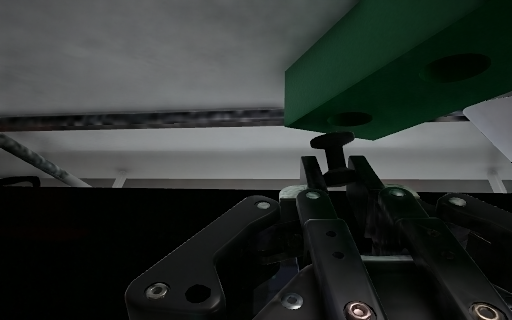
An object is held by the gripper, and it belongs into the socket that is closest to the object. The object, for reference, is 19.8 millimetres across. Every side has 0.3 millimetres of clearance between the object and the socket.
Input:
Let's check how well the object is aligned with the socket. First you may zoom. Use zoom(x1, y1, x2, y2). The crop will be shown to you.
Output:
zoom(230, 70, 390, 230)
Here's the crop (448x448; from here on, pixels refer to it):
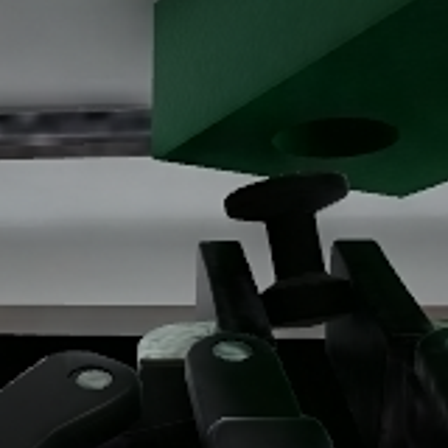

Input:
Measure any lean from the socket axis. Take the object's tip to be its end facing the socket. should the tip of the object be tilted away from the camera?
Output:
yes

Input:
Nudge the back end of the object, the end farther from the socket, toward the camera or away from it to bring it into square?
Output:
Toward the camera

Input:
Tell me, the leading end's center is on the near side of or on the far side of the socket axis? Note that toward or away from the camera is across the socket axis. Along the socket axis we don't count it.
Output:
near side

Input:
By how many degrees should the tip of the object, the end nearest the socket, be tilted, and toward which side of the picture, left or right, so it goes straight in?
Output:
9° to the right

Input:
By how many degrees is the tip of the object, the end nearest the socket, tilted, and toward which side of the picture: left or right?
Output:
9° to the left
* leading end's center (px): [284, 187]
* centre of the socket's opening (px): [335, 139]
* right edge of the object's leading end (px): [346, 175]
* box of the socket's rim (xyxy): [272, 117, 399, 158]
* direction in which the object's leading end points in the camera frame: [-0.14, -0.97, 0.17]
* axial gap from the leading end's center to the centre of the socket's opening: 9.3 mm
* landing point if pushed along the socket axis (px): [283, 132]
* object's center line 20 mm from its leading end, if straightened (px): [286, 309]
